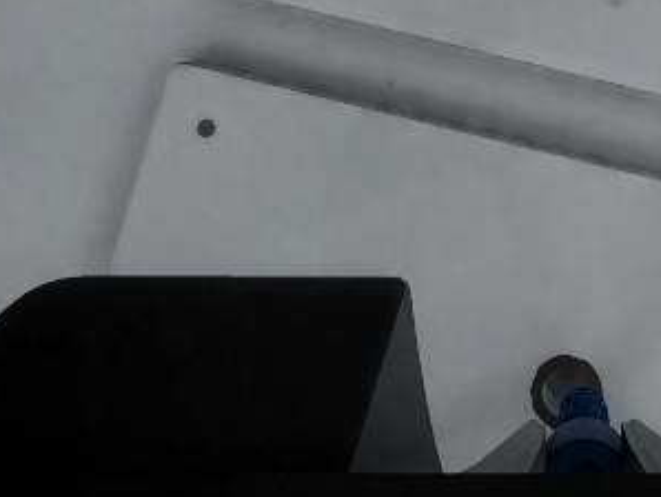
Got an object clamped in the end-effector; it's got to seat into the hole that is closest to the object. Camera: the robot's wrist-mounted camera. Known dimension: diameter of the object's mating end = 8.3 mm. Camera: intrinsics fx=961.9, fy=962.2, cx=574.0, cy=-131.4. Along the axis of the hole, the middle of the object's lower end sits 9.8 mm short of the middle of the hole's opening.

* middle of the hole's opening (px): (566, 393)
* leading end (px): (583, 412)
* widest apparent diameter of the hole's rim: 54 px
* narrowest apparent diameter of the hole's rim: 49 px
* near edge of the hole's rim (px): (567, 366)
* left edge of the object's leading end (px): (558, 411)
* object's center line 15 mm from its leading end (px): (584, 448)
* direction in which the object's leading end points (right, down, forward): [0.00, 0.19, 0.98]
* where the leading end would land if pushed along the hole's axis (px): (583, 392)
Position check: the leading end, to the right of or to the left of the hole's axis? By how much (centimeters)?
0.30 cm right
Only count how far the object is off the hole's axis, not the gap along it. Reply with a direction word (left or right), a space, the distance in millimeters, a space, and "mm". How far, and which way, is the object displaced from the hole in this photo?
right 3.0 mm
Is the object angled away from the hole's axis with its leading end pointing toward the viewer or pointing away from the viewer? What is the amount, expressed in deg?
0 deg
